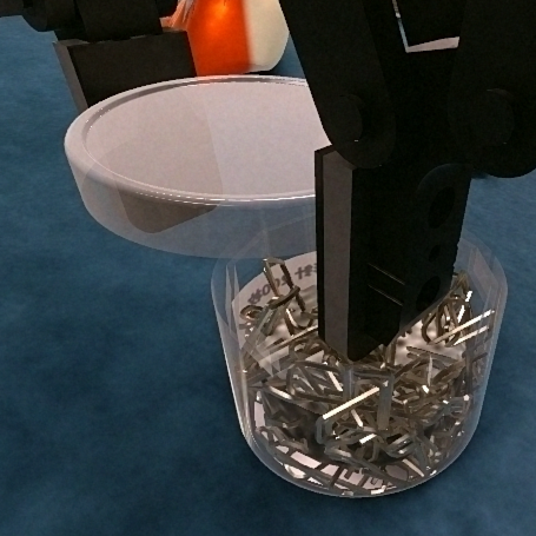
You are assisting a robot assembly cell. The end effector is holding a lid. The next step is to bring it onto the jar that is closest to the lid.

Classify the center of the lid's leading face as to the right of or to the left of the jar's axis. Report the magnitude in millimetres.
Left, 18.0 mm

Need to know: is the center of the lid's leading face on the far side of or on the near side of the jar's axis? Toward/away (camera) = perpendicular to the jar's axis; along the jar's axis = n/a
Far side

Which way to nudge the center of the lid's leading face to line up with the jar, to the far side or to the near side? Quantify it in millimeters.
Near side, 14.9 mm

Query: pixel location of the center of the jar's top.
x=365, y=274

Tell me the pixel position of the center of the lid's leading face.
x=260, y=172

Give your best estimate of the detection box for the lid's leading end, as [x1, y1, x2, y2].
[83, 115, 414, 258]

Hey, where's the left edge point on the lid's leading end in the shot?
x=87, y=172

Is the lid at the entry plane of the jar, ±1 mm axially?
No

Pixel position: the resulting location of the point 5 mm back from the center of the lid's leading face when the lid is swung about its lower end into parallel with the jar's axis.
x=257, y=146

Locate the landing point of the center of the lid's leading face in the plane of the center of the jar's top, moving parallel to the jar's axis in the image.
x=268, y=234
